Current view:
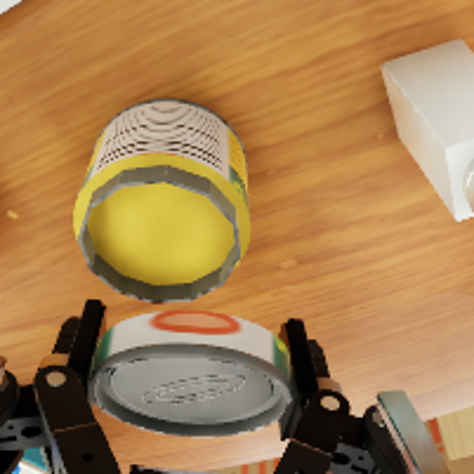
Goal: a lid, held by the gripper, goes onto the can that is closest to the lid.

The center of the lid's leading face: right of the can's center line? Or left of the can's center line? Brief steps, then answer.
Leading end at [192, 363], can at [158, 247]
Gap along the axis ≈ 31.6 mm
Pushed straight on, it lands at [196, 294]
Its miss has a component of 42.2 px right
Scale that way ≈ 2.84 px/mm
Offset = 42.2 / 2.84 = 14.9 mm
So: Right
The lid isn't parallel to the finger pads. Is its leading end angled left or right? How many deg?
0 degrees
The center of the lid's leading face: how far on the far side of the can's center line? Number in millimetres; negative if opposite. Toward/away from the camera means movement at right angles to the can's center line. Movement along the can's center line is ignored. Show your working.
Leading end at [192, 363], can at [158, 247]
Gap along the axis ≈ 31.6 mm
Pushed straight on, it lands at [196, 294]
Its miss has a component of 43.2 px away from the camera
Scale that way ≈ 2.07 px/mm
Offset = 43.2 / 2.07 = 20.9 mm
So: 20.9
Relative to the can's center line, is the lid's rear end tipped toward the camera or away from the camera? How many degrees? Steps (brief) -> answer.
If it were straight, the lid would be seen about 53° from end-on
It's seen about 62° from end-on
Its rear end leans 62 - 53 = 9° away from the camera, so its leading end points toward the camera
So: Away, 9 degrees
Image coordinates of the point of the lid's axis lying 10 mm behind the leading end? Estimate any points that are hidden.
[190, 391]
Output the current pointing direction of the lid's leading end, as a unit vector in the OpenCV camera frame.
[0.11, -0.75, 0.65]
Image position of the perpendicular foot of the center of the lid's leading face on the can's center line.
[149, 316]
